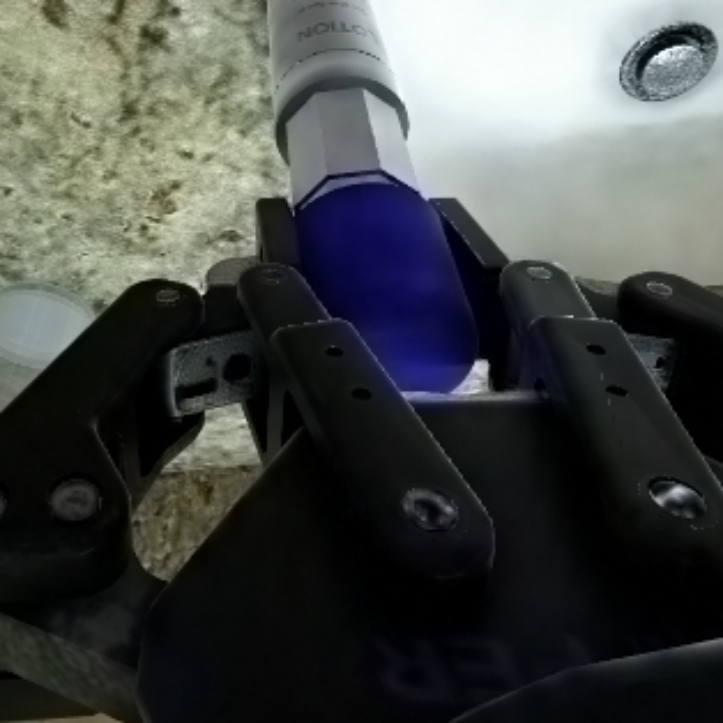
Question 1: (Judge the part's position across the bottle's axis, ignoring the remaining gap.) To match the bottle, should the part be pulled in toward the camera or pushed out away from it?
Pulled in
